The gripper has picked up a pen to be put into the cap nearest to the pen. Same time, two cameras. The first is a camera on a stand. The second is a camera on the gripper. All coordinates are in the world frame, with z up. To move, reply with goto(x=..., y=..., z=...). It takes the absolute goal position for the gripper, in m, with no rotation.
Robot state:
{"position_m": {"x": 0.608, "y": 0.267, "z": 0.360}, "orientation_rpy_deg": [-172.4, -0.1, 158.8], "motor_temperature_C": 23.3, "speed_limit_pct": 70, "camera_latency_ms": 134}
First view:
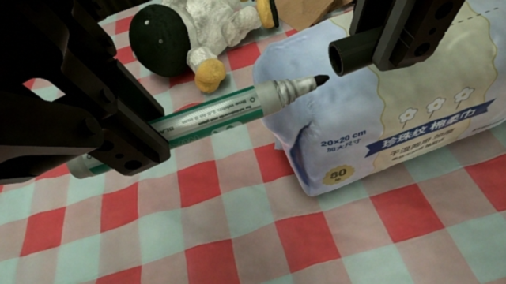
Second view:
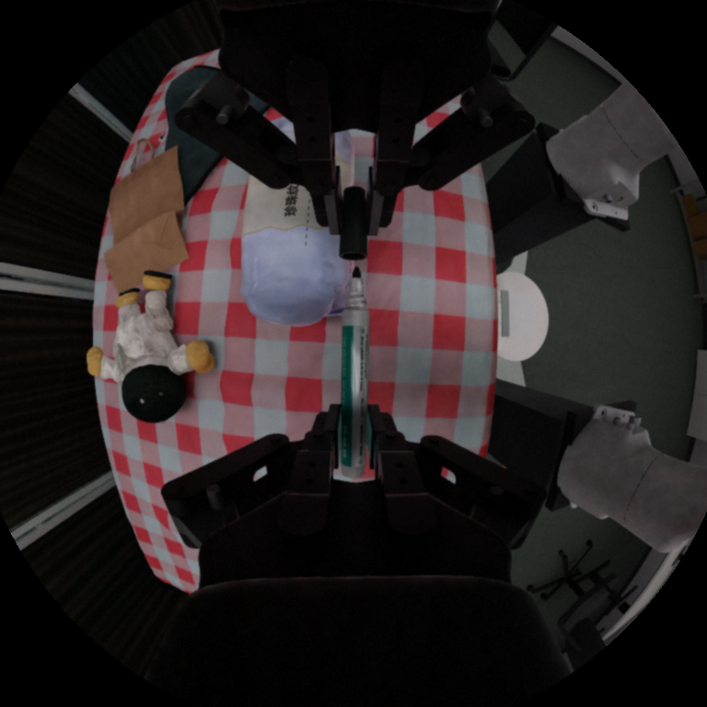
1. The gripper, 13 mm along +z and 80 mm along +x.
goto(x=0.688, y=0.267, z=0.373)
